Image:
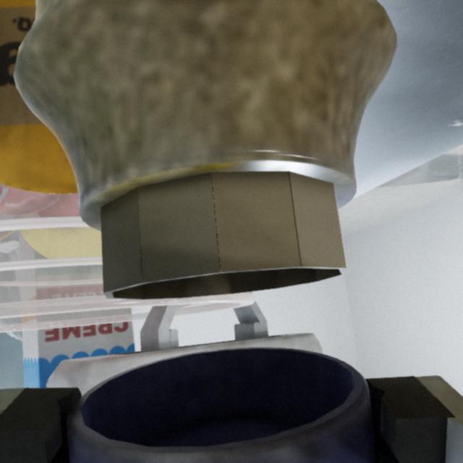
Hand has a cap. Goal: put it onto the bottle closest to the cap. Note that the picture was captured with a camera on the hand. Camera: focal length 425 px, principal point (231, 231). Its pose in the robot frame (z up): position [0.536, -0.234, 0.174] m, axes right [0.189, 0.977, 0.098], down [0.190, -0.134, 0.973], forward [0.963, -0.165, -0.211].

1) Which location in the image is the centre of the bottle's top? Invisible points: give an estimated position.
(227, 286)
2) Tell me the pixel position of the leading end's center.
(218, 383)
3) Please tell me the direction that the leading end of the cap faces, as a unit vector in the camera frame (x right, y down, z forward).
[-0.10, -1.00, 0.03]
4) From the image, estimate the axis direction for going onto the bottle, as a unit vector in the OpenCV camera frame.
[-0.10, -0.97, 0.21]
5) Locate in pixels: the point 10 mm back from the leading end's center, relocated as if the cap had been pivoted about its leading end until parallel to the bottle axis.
(223, 437)
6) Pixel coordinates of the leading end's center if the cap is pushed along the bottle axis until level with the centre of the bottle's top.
(210, 287)
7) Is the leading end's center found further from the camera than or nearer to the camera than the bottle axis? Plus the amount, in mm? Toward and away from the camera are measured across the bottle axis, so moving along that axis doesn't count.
Unclear from this view: somewhere between 6.0 mm nearer and 5.0 mm further. A closer look or another angle would help.
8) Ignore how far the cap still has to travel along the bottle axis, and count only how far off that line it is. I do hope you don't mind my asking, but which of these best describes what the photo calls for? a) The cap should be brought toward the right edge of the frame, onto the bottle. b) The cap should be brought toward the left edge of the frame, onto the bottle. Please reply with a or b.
a
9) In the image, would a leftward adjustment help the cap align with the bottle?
No
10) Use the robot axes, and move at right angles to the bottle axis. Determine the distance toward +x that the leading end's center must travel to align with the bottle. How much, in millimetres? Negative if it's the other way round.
1.2
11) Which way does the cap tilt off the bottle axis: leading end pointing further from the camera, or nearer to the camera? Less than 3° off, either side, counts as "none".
nearer
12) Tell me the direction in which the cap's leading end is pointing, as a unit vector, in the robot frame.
[-0.18, 0.03, -0.98]
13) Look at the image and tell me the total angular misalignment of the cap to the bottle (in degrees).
11°
